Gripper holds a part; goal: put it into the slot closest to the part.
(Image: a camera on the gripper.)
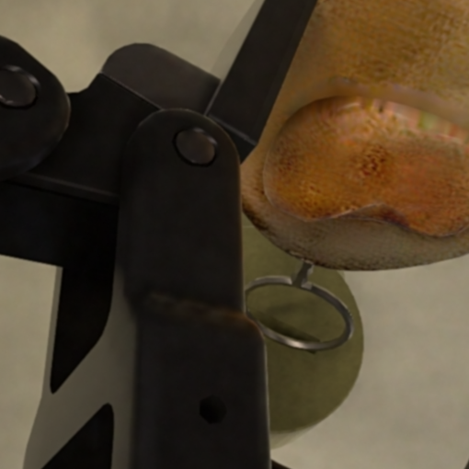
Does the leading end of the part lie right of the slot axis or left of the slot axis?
right

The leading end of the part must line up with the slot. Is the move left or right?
left
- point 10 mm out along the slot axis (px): (280, 306)
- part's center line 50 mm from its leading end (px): (375, 232)

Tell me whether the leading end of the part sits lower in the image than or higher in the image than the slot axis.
lower
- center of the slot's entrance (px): (265, 322)
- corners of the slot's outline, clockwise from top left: (213, 289), (322, 340), (317, 356), (207, 304)

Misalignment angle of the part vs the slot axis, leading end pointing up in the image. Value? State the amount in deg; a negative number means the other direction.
-3

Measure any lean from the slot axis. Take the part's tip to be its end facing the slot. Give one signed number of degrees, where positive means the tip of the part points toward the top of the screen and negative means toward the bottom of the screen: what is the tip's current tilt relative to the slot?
-3

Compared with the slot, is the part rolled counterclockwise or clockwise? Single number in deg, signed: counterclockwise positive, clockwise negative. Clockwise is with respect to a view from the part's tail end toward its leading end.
0
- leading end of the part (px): (272, 338)
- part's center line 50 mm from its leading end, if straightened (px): (363, 240)

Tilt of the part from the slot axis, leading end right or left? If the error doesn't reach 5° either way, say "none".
none
